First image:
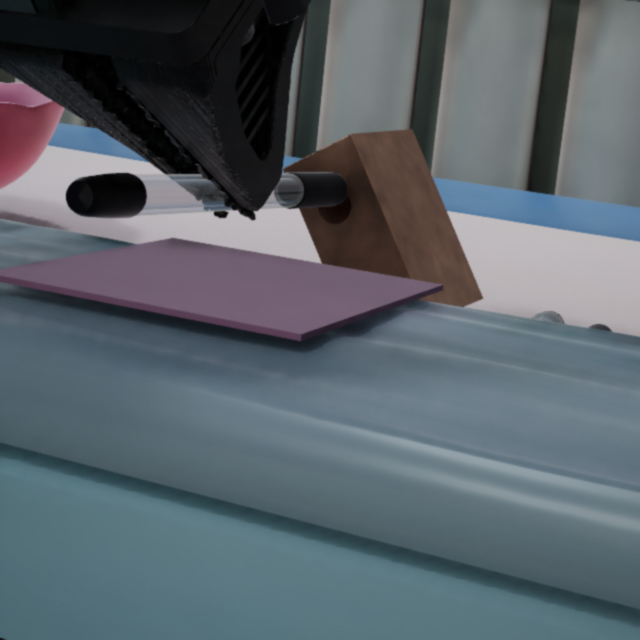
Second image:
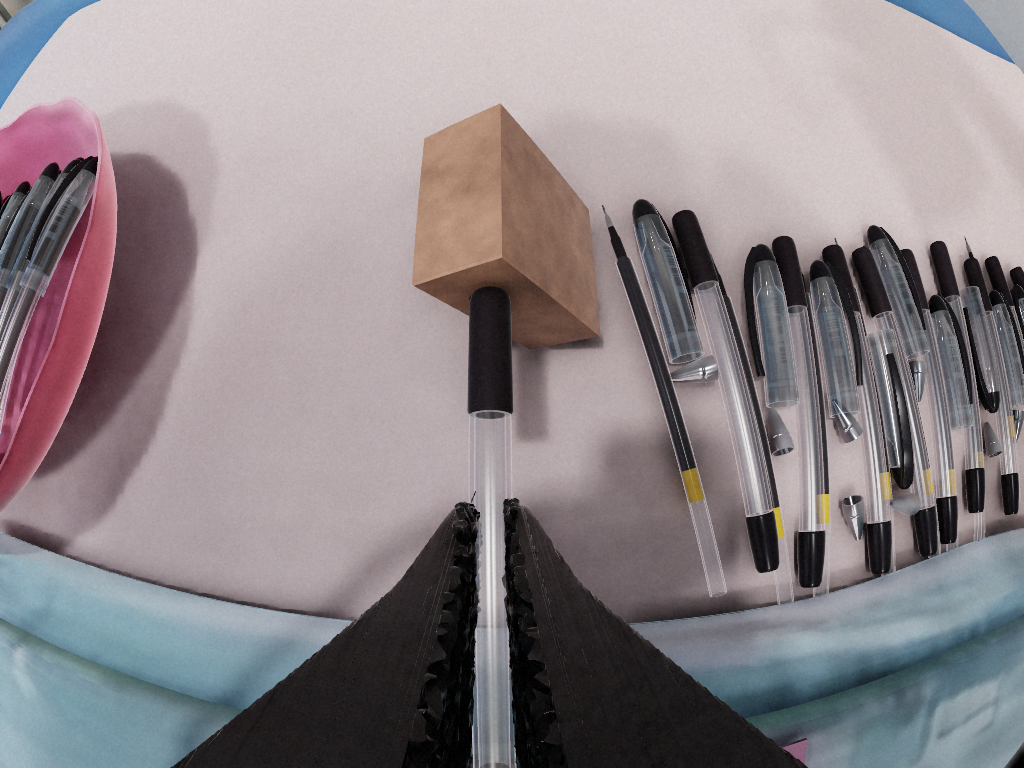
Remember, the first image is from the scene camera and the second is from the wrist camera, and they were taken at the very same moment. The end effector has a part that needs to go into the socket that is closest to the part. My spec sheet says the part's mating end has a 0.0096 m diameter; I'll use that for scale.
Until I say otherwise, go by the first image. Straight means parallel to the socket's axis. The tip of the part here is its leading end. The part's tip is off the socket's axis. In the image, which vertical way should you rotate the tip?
Up
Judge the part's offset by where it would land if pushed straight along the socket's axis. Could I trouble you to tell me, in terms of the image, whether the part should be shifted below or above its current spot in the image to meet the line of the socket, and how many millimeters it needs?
Below, 5 mm
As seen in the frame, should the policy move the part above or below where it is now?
Below
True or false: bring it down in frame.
True
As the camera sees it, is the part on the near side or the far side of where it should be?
the near side
